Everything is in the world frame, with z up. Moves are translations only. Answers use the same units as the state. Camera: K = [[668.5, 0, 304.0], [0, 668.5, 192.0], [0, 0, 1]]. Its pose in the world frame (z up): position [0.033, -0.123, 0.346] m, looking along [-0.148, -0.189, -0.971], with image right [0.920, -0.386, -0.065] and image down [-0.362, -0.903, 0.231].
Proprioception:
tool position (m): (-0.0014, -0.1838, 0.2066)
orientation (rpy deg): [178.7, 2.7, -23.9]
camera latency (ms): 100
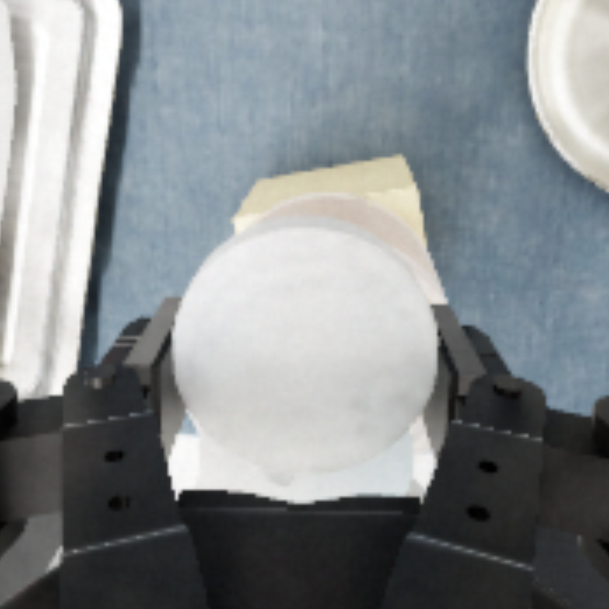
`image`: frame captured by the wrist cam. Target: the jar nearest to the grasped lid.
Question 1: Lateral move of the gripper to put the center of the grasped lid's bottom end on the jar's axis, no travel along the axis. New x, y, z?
(-0.0133, -0.2114, 0.2066)
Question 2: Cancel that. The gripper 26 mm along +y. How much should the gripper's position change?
(0.0000, 0.0260, 0.0000)
